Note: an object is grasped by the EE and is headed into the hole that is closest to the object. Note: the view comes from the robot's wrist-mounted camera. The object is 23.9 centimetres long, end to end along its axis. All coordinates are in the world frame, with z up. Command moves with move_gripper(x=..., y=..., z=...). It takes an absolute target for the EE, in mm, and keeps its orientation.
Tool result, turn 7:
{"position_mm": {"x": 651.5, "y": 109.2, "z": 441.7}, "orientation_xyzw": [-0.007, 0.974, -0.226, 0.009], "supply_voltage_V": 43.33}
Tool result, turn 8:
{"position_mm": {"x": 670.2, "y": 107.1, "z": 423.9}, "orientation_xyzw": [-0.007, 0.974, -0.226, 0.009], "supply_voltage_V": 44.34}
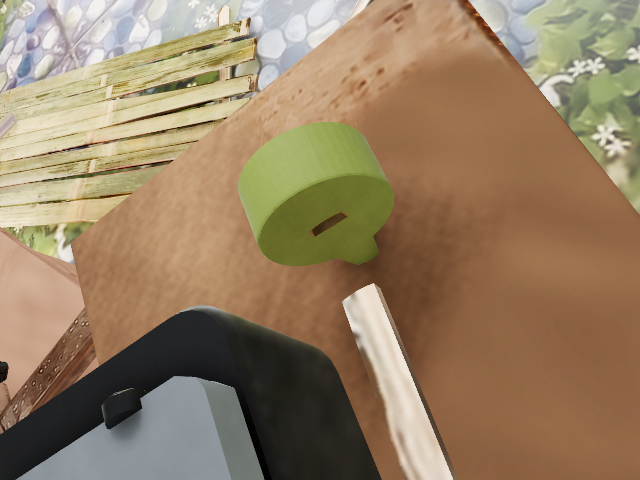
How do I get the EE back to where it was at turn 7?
move_gripper(x=651.5, y=109.2, z=441.7)
